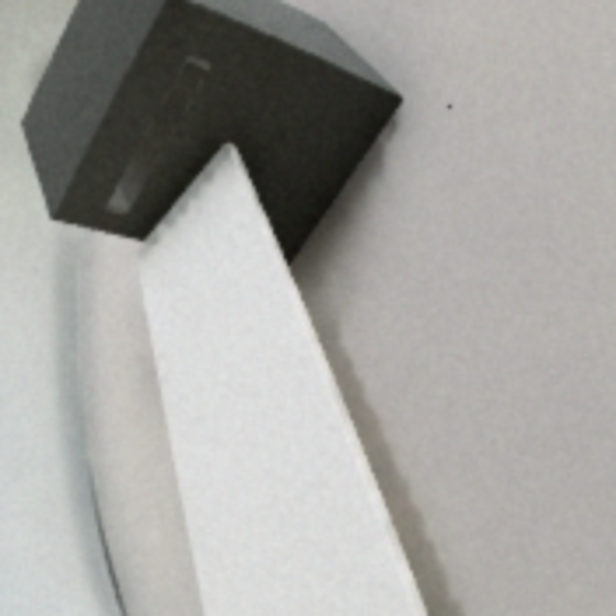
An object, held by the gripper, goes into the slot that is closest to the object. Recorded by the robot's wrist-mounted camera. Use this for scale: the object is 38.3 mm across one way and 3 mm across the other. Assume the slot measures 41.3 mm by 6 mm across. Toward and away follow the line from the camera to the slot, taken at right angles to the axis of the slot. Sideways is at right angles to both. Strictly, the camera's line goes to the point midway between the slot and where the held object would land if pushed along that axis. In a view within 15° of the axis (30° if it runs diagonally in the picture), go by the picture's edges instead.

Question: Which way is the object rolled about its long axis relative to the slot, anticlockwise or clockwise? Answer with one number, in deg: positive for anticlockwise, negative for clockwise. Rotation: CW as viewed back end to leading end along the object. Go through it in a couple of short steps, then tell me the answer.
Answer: Across its leading end, its midline runs from (139, 252) to (230, 144)
Matched to the slot, that would run from (150, 257) to (219, 138)
So it's rolled about 10° clockwise
So: -10

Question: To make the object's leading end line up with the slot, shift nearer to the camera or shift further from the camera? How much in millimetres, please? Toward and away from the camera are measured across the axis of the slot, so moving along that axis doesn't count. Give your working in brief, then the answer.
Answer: Leading end at (183, 199), slot at (156, 138)
Gap along the axis ≈ 1.2 mm
Pushed straight in, it lands at (182, 197)
Its miss has a component of 64.0 px further from the camera
Scale that way ≈ 3.26 px/mm
Offset = 64.0 / 3.26 = 19.6 mm
So: 19.6 mm nearer

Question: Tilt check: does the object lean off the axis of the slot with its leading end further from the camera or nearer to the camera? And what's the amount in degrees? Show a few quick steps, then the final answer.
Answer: If it were straight, the object would be seen about 39° from end-on
It's seen about 31° from end-on
Its back end leans 39 - 31 = 8° nearer to the camera, so its leading end points further from the camera
So: 8° further

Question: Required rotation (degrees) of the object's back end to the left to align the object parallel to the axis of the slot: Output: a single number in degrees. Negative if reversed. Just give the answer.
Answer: -6

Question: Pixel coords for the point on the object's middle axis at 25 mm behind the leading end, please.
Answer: (199, 253)

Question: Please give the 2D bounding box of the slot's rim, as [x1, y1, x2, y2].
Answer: [107, 61, 208, 210]

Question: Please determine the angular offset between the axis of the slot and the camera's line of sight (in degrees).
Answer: 34

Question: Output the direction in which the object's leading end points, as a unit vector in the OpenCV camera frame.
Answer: [-0.19, -0.69, 0.70]

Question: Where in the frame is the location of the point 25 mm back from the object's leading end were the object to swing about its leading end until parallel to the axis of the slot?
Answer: (215, 259)
